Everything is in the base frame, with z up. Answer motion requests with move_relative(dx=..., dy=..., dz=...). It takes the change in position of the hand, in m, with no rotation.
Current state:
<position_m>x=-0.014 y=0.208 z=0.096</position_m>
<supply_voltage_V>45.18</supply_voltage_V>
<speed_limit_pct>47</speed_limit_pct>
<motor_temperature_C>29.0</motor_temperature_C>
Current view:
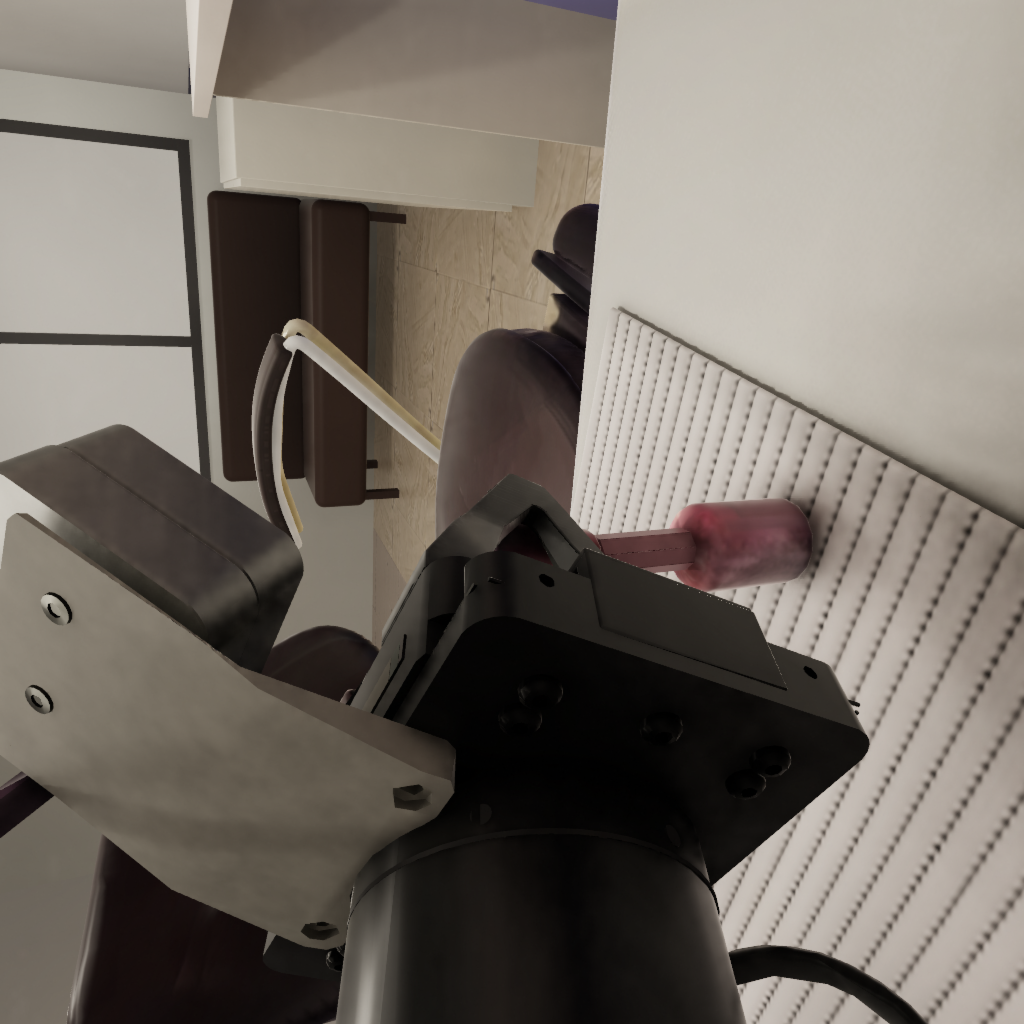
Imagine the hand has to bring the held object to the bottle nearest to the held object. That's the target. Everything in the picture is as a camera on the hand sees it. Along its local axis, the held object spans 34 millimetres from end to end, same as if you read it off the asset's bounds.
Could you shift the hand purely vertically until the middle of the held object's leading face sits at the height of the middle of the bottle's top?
move_relative(dx=0.000, dy=0.000, dz=-0.003)
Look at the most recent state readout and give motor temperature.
29.0 C
